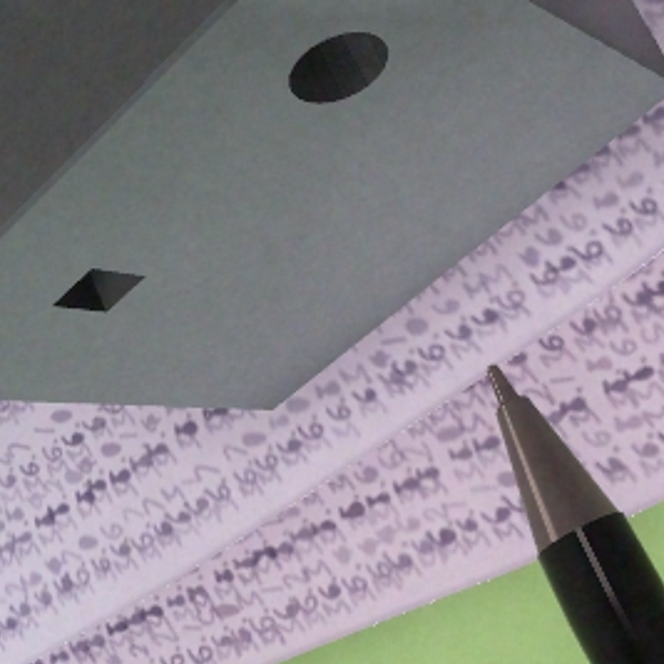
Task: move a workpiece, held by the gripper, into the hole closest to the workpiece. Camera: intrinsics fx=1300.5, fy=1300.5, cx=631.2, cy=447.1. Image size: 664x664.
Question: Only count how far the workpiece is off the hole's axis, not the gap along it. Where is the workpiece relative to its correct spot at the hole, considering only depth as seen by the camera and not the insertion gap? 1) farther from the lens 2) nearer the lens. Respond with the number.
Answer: 2
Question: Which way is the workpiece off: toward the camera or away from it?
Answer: Toward the camera, 2 mm.
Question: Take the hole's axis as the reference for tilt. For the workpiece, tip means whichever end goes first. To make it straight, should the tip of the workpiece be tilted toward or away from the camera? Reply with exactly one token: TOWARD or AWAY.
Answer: AWAY
